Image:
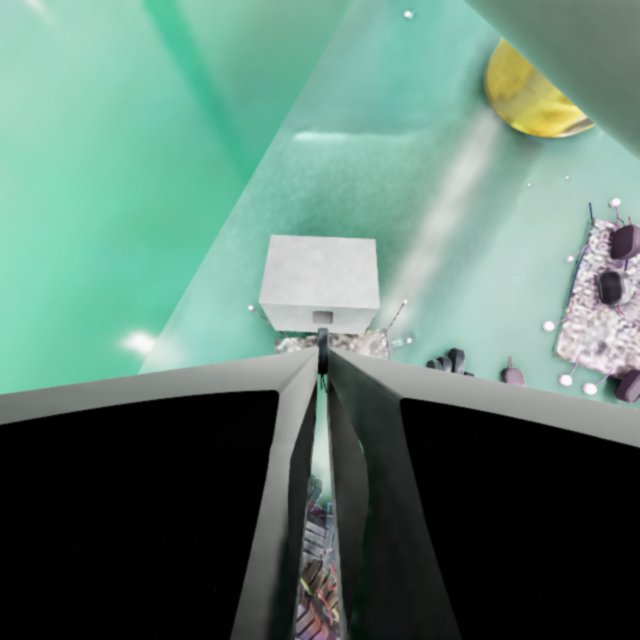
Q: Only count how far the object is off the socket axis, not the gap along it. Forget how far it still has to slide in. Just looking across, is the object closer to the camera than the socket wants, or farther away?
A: closer

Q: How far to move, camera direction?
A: 2 mm away from the camera.

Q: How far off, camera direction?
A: 2 mm too close to the camera.

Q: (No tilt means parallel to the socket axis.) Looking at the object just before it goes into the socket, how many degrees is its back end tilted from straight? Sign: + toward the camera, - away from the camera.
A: +20°

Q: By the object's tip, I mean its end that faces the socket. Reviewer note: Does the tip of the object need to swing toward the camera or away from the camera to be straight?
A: The tip needs to swing 20° toward the camera.
